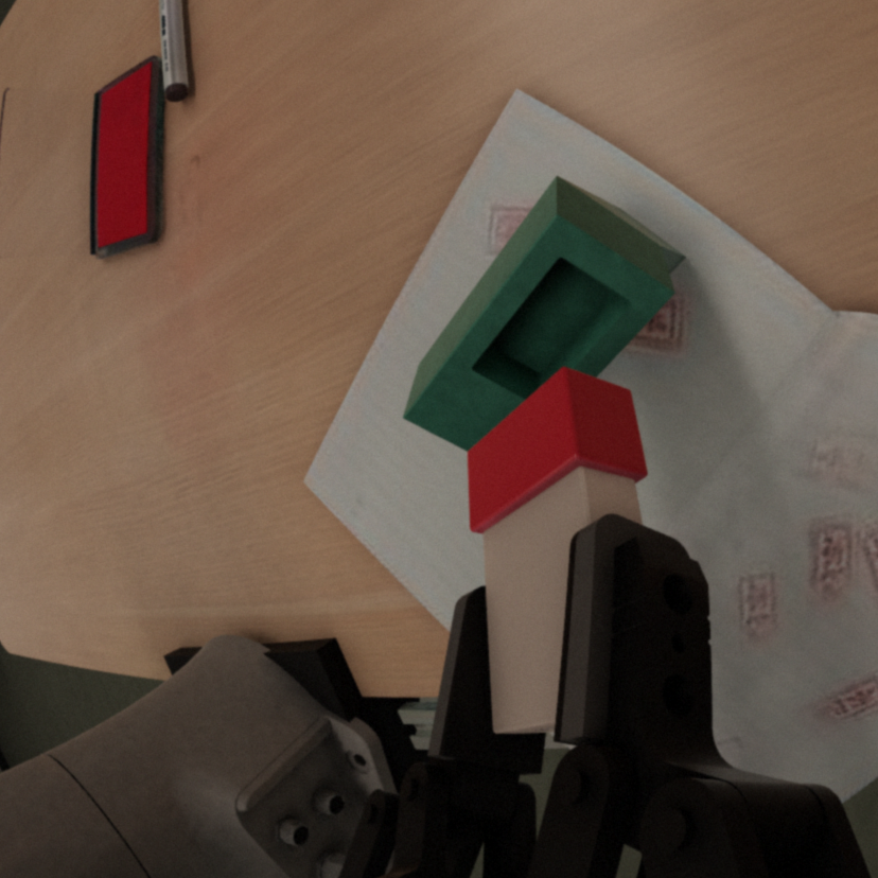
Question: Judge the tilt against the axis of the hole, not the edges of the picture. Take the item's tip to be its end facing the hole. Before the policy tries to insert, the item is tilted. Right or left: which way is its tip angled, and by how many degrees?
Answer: Left, 7 degrees

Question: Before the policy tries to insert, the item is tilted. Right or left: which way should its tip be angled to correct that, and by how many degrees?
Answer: Right, 7 degrees

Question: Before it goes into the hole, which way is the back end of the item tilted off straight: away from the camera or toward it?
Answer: The back end is tilted 16° away from the camera.

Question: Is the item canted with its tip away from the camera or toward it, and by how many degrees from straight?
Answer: Tip toward the camera, 16°

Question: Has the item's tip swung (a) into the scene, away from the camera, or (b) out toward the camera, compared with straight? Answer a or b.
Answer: b
